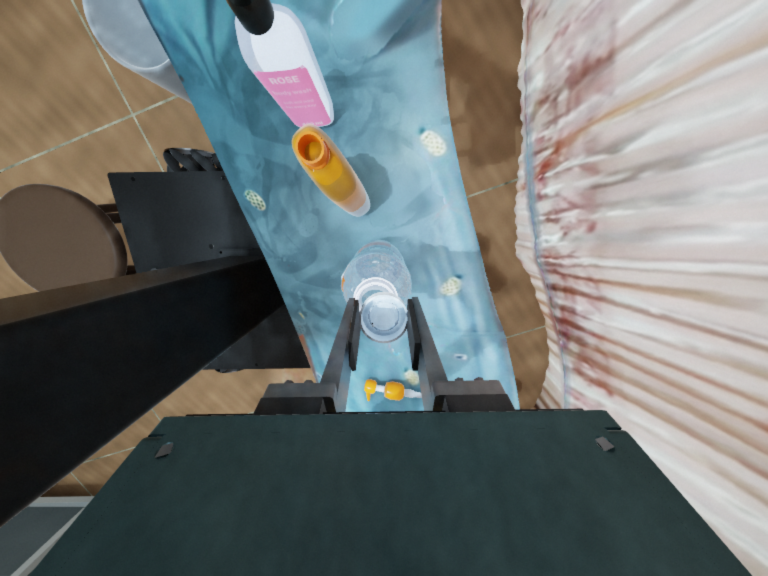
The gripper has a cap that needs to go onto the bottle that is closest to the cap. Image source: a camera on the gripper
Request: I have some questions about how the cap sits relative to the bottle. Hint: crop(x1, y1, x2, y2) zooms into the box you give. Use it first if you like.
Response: crop(340, 260, 440, 360)
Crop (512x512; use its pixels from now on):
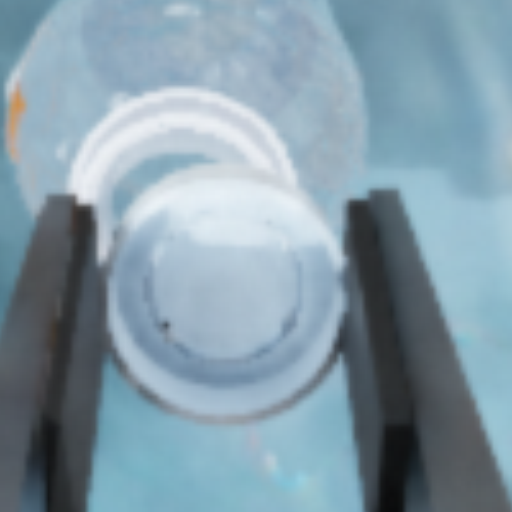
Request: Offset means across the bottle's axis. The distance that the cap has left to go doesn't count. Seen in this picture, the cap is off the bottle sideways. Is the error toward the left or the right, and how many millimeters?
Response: Toward the right, 7.0 mm
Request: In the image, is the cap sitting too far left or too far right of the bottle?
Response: Right
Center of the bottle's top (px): (180, 228)
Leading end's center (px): (224, 279)
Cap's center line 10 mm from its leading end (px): (224, 299)
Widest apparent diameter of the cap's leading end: 239 px
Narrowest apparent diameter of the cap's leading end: 229 px
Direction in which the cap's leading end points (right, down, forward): [0.00, -0.17, 0.99]
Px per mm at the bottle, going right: 6.2
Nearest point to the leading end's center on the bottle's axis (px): (175, 281)
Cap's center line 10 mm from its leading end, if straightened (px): (224, 306)
